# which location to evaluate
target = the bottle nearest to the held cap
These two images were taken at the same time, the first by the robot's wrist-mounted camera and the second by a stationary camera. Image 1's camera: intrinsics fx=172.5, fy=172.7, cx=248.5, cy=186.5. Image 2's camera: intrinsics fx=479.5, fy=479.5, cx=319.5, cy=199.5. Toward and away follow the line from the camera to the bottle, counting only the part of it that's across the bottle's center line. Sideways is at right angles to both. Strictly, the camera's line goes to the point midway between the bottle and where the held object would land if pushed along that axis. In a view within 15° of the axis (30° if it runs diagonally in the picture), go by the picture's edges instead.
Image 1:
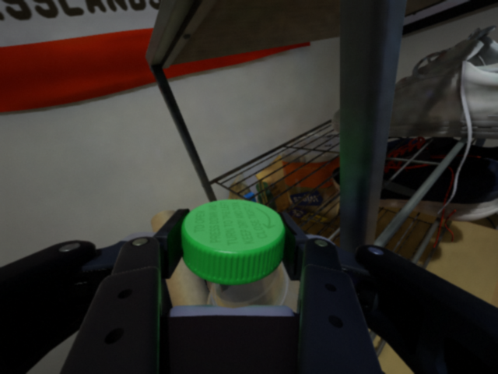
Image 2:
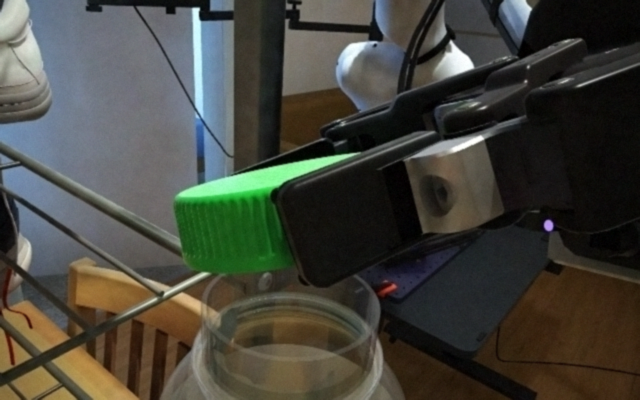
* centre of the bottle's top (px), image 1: (242, 263)
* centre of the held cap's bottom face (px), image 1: (234, 243)
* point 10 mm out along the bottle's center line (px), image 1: (238, 253)
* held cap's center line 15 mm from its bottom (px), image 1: (235, 221)
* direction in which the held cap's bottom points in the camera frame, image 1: [-0.07, 0.94, 0.33]
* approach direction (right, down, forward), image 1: [0.24, 0.85, 0.47]
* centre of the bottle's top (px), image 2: (291, 299)
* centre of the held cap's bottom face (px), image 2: (297, 234)
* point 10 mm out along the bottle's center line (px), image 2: (293, 268)
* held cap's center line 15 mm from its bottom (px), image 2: (286, 179)
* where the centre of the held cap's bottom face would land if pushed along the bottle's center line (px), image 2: (293, 298)
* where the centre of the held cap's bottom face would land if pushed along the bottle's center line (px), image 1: (242, 264)
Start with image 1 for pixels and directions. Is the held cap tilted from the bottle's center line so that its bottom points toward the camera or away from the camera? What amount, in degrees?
toward, 3°
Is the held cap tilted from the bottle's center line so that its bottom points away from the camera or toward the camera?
toward
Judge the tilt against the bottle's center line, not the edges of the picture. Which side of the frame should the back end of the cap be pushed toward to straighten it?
Left
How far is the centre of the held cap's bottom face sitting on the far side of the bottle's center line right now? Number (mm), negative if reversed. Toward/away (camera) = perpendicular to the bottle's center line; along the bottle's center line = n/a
-0.6
